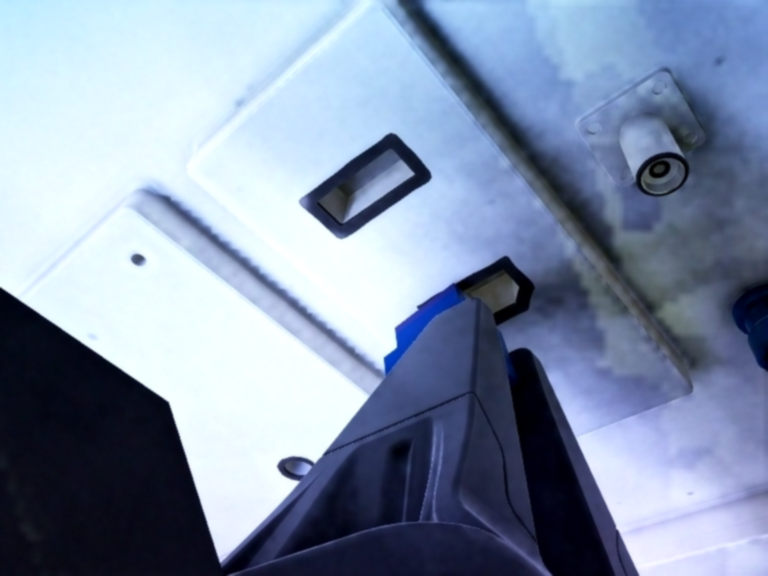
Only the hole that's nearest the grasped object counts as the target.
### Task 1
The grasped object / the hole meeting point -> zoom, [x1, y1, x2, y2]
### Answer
[320, 160, 580, 420]
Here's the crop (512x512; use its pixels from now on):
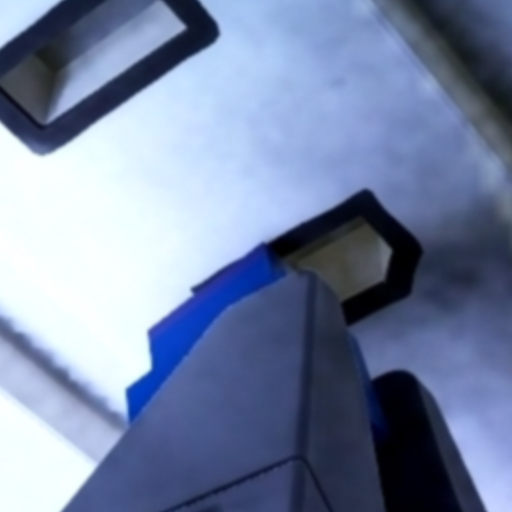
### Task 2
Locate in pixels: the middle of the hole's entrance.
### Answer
(315,281)
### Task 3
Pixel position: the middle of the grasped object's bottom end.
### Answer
(227,308)
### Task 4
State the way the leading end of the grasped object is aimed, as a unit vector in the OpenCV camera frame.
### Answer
[-0.06, -0.54, 0.84]
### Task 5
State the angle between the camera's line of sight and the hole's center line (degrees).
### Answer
42.6°
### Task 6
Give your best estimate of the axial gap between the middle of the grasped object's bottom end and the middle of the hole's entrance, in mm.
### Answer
3.1 mm
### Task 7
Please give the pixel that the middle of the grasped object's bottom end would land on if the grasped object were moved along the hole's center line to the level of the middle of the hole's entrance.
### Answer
(228,288)
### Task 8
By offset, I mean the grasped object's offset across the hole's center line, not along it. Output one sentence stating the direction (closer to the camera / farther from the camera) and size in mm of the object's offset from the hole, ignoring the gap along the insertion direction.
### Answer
The object is 0.9 mm farther from the camera.
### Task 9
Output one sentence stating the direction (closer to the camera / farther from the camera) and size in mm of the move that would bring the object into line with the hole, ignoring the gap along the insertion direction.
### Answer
Move it 0.9 mm closer to the camera.
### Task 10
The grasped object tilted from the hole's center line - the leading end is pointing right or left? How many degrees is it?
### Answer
left, 8.6°
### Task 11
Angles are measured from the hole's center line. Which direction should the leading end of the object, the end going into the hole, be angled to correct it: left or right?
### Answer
right
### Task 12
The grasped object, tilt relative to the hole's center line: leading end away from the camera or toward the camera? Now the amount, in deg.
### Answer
away, 8.2°
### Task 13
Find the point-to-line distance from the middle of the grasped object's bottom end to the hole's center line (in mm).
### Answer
9.7 mm
